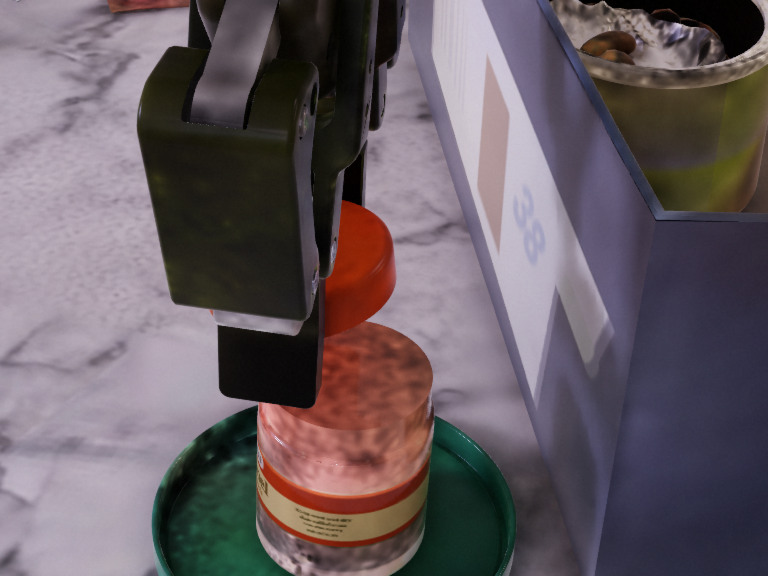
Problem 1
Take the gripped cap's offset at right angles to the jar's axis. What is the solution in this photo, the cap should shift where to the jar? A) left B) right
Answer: B
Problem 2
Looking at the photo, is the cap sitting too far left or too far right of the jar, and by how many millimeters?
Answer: Too far left, 11 mm
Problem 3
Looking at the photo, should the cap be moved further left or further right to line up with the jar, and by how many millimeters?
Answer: Further right, 11 mm
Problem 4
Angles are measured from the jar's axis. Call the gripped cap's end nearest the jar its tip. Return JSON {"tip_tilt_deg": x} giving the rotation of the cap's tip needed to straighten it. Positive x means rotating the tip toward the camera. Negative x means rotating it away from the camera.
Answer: {"tip_tilt_deg": -2.0}
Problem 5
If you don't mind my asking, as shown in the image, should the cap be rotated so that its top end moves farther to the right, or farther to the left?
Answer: Its top end should move 8.6° farther to the right.
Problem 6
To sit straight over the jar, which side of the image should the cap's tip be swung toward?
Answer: Left
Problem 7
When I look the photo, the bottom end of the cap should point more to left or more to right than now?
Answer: left
